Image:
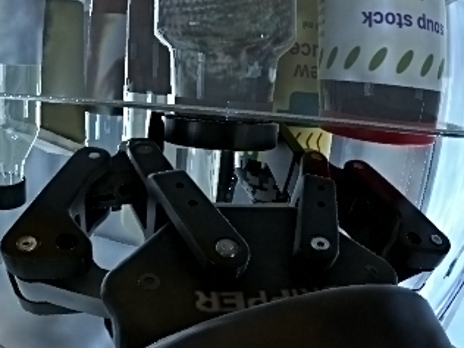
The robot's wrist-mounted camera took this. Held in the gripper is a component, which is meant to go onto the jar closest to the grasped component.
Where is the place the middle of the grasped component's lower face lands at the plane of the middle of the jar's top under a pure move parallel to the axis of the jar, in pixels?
[220, 114]
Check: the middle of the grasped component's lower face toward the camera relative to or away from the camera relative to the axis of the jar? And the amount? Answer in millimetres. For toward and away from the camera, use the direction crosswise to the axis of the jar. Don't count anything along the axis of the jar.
Hard to tell from this view: somewhere between 25.0 mm toward and 4.0 mm away. A closer look or another angle would help.
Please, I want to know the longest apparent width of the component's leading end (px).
118 px
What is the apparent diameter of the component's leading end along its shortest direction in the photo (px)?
5 px
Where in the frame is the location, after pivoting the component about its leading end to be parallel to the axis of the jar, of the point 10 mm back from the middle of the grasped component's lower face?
[218, 138]
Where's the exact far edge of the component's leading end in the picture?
[220, 116]
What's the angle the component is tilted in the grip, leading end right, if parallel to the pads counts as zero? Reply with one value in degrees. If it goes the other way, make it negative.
0
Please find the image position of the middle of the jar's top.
[220, 114]
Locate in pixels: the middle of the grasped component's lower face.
[219, 119]
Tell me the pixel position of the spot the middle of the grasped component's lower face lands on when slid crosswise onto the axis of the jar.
[220, 118]
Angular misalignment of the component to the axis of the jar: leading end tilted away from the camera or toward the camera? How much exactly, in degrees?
Away, 5°
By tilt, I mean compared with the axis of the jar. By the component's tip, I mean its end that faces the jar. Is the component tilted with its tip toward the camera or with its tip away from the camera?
It's tilted 5° with its tip away from the camera.
